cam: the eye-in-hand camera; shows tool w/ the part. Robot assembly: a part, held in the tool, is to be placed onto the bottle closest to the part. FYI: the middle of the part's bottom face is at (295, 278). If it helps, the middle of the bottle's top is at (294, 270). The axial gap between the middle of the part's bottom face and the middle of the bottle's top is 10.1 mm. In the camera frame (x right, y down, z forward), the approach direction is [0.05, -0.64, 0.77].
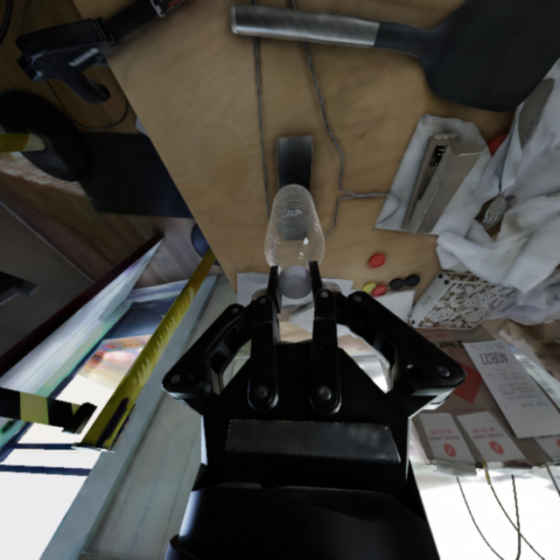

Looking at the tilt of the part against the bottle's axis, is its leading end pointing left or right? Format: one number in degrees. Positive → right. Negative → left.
0

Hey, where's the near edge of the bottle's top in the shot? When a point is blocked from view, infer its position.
(294, 256)

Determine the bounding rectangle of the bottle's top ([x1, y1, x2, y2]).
[279, 257, 310, 282]

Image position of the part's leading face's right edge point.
(312, 278)

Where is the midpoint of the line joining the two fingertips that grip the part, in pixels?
(294, 271)

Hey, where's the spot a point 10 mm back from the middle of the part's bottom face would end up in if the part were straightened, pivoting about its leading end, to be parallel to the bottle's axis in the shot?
(295, 286)

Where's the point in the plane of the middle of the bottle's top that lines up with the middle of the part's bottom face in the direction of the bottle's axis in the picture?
(294, 271)
